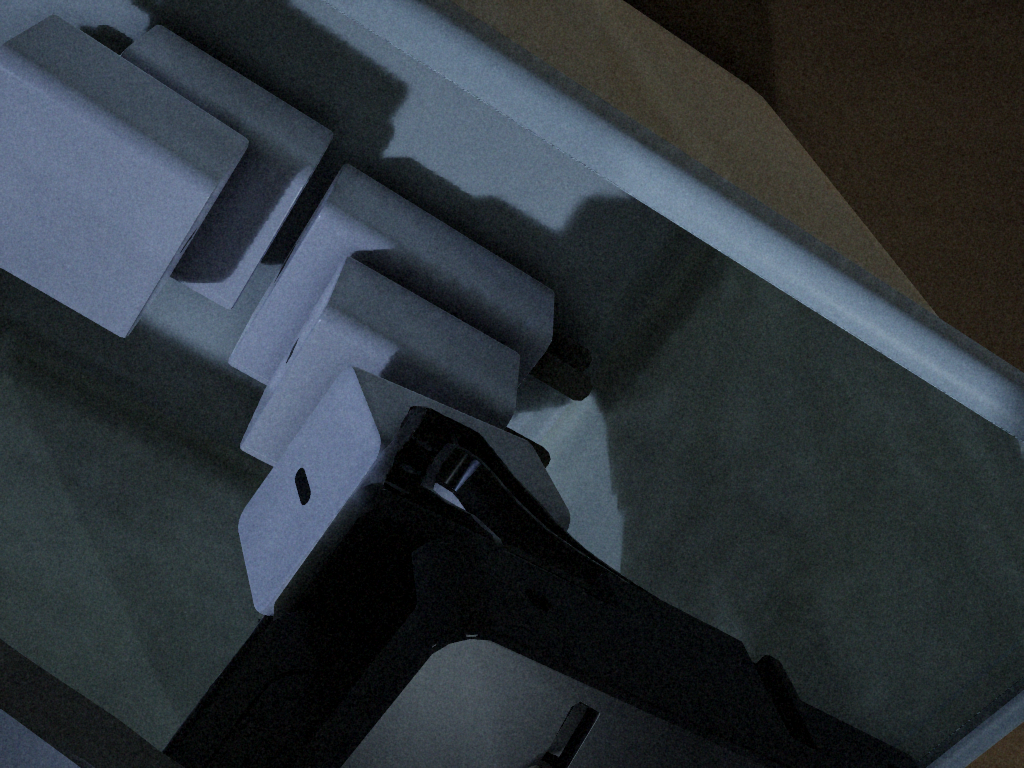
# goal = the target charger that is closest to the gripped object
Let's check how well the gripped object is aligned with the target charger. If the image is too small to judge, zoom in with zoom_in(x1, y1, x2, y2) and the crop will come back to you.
zoom_in(70, 170, 620, 720)
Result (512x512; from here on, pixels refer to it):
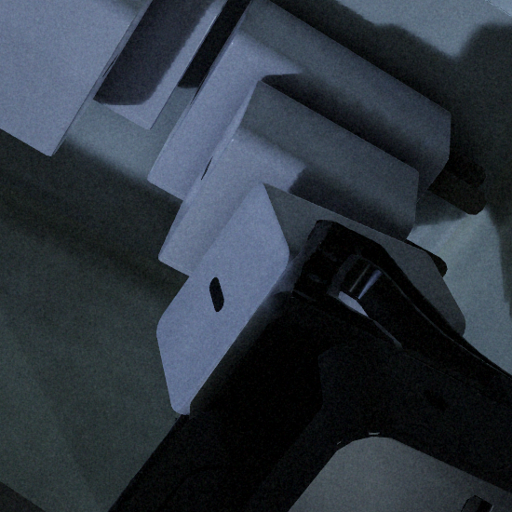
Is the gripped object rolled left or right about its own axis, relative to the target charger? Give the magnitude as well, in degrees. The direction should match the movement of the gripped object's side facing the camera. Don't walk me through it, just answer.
5° right
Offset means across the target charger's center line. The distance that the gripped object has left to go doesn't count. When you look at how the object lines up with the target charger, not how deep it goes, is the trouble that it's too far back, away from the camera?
No
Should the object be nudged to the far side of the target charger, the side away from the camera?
Yes
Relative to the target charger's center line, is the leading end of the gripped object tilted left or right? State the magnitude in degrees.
22° left
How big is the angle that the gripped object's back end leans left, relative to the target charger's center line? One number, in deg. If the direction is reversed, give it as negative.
-22
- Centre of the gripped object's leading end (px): (293, 284)
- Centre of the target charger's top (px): (282, 247)
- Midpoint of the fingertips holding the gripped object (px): (285, 326)
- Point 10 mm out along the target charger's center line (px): (274, 274)
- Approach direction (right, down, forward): [0.05, -0.52, 0.86]
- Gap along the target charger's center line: 14.1 mm
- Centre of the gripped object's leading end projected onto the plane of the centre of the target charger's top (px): (303, 246)
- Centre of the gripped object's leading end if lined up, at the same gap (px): (271, 285)
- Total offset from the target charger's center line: 4.5 mm
